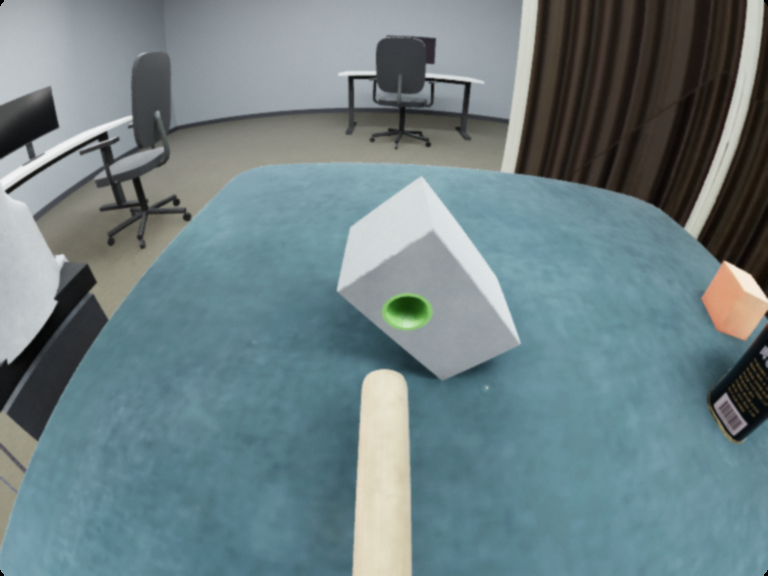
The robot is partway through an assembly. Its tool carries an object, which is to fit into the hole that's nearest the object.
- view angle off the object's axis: 54 degrees
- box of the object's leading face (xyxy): [365, 365, 404, 388]
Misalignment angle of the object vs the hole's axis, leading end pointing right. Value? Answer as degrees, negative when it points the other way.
0
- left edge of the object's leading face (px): [365, 377]
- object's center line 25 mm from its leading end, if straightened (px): [383, 443]
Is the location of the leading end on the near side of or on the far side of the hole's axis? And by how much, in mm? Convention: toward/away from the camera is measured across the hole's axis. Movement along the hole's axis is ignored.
2.0 mm to the near side
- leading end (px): [384, 377]
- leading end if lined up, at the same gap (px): [410, 380]
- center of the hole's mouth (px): [407, 312]
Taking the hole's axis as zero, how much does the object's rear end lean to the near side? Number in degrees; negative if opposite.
1
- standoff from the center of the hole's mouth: 34.8 mm
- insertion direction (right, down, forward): [0.02, -0.64, 0.77]
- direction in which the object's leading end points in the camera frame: [0.02, -0.62, 0.78]
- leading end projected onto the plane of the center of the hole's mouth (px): [386, 309]
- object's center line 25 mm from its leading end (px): [383, 442]
